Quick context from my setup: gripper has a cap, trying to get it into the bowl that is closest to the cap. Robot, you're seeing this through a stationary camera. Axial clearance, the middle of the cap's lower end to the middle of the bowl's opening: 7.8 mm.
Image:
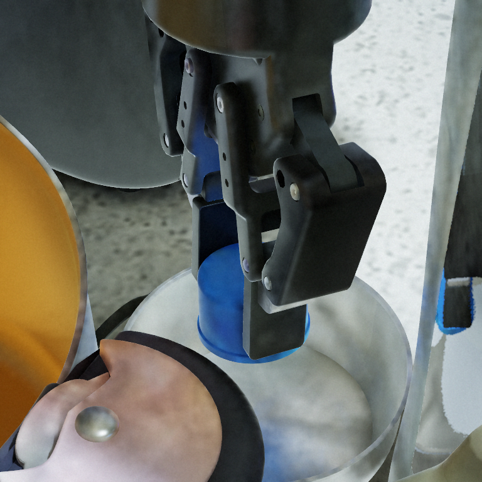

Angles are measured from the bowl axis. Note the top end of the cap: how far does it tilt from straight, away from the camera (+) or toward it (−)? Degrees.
10°
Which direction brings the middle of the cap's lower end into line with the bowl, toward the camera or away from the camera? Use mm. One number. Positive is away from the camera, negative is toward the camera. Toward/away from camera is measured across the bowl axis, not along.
-10.1
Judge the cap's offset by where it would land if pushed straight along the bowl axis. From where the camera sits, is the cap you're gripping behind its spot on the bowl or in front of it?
Behind
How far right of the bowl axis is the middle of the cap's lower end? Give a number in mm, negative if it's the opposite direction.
-3.2
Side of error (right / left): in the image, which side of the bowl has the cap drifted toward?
Left
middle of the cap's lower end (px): [253, 326]
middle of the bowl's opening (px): [263, 360]
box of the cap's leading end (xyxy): [197, 292, 309, 363]
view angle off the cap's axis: 49°
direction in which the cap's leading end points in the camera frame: [0.04, 0.80, 0.60]
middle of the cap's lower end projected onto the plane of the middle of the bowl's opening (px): [254, 339]
